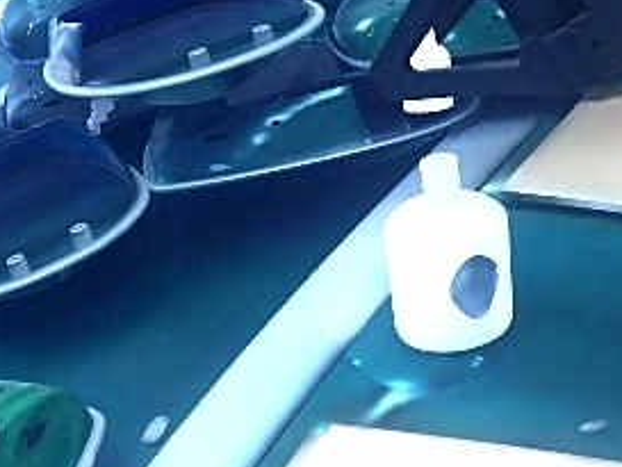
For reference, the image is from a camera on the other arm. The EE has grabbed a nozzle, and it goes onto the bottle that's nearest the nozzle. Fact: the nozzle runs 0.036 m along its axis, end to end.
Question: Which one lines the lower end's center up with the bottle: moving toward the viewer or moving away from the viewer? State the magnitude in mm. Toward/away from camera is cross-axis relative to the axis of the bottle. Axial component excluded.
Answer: Hard to tell from this view: somewhere between 7.0 mm toward and 3.0 mm away. I'd look again from closer, or from another side.
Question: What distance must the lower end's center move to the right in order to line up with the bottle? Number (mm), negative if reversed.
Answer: 1.3
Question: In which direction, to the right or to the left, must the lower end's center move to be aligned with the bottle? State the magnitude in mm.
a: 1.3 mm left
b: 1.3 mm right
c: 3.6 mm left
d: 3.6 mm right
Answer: b
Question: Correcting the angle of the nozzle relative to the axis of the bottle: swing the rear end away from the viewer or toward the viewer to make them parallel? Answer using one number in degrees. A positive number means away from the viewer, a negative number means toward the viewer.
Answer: -4.7
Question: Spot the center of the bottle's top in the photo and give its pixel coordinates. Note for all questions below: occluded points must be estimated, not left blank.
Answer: [438, 159]
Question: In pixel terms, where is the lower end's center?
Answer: [428, 105]
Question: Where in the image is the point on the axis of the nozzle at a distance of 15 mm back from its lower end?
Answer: [424, 66]
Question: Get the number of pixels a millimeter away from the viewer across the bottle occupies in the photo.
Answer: 1.0
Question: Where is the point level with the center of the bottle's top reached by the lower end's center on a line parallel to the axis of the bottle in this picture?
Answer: [434, 162]
